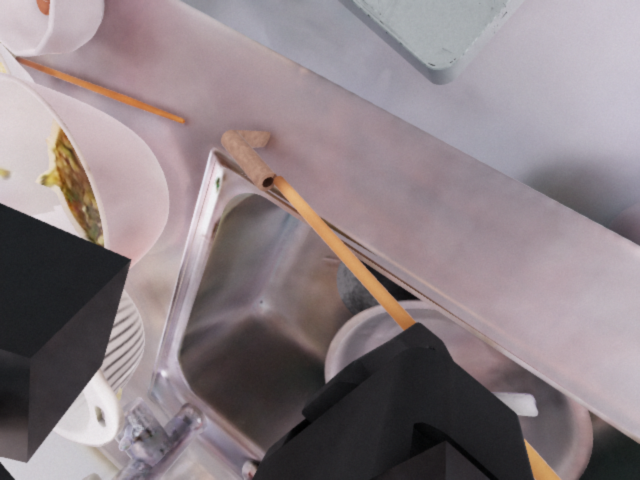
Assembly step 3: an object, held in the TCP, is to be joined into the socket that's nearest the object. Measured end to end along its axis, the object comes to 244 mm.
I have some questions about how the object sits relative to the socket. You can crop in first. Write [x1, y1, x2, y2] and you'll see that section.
[230, 130, 330, 230]
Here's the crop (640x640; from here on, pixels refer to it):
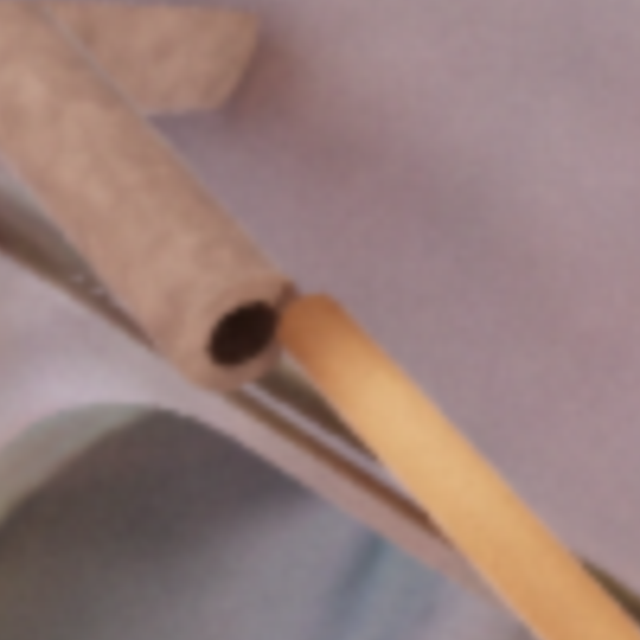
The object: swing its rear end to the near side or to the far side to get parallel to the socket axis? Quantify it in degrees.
0 deg
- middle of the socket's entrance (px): [242, 335]
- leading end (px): [301, 316]
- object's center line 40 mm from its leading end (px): [555, 596]
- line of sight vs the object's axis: 53 deg
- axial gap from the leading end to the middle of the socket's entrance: 2 mm
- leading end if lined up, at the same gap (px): [252, 346]
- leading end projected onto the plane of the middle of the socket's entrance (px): [292, 305]
